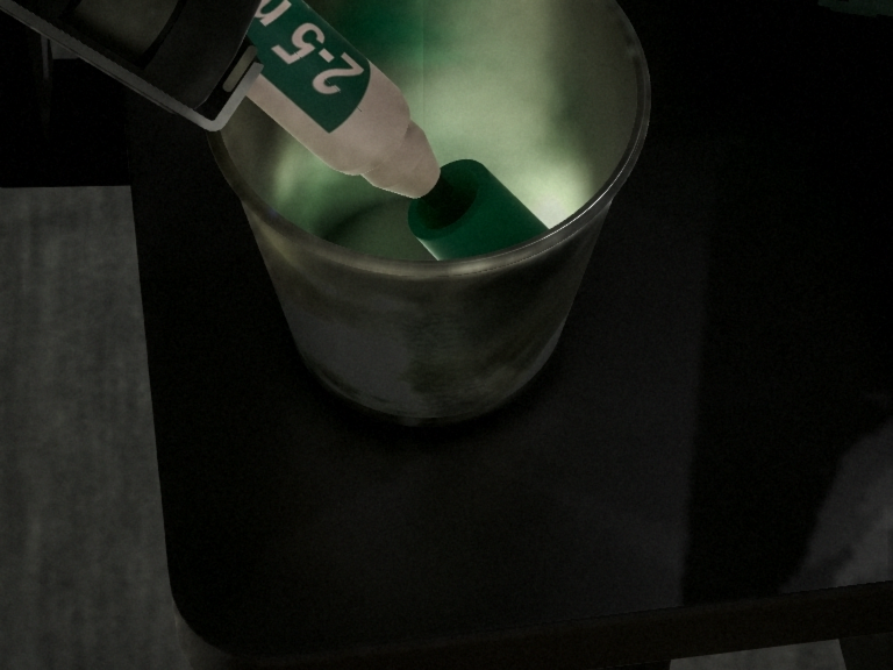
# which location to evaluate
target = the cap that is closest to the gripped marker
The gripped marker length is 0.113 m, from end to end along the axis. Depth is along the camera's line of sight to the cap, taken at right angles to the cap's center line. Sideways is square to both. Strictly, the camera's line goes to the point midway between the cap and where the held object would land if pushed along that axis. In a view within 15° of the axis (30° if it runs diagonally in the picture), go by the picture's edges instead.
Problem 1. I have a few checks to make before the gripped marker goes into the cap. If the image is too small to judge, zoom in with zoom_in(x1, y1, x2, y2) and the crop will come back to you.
zoom_in(270, 80, 530, 340)
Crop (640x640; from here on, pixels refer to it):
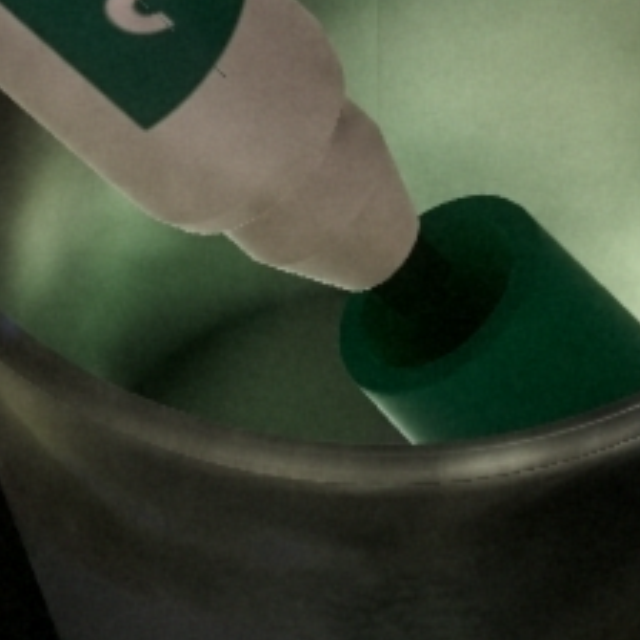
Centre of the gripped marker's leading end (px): (438, 293)
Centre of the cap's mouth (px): (436, 291)
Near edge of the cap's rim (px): (475, 332)
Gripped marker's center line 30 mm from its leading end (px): (153, 38)
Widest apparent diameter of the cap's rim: 183 px
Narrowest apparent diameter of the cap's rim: 111 px
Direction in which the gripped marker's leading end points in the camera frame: [0.61, 0.51, 0.60]
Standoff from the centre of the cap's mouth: 4.0 mm
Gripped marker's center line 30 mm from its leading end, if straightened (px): (179, 26)
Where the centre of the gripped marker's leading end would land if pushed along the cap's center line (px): (471, 327)

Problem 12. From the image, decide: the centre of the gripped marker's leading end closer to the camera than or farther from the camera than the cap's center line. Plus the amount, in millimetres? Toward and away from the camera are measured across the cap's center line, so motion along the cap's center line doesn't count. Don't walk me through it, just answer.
Closer, 5.5 mm

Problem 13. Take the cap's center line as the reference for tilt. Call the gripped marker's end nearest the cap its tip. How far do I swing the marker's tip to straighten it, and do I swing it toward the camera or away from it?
2.3°, away from the camera

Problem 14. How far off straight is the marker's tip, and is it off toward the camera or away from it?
2.3°, toward the camera

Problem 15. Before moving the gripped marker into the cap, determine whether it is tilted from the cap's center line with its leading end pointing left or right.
Right

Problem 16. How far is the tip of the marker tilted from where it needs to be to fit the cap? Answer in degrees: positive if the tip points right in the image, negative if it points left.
+3.4°
